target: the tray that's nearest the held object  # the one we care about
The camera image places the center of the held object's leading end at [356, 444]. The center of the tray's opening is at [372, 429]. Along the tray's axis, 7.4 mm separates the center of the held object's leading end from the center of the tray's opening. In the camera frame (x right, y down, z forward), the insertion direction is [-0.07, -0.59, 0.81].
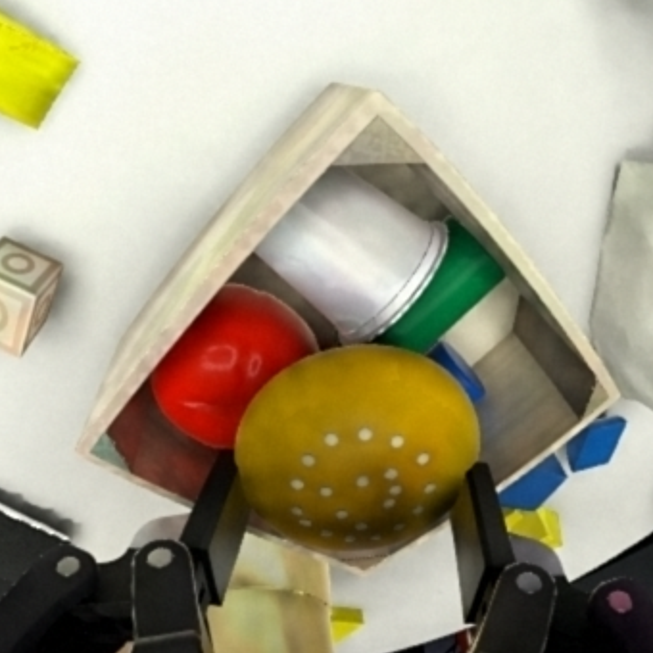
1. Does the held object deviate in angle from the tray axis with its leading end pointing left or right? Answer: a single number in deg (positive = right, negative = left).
1.2
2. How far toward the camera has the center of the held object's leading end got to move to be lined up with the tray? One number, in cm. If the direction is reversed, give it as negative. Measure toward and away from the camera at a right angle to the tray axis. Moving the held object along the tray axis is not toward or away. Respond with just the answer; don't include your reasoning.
-0.33
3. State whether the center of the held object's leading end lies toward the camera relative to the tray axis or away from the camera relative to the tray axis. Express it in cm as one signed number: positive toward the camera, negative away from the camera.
0.33
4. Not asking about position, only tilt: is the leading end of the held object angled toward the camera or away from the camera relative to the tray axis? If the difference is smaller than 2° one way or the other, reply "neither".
Away
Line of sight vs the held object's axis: 43.1°
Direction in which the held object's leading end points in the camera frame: [-0.03, -0.54, 0.84]
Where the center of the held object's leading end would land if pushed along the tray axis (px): [352, 426]
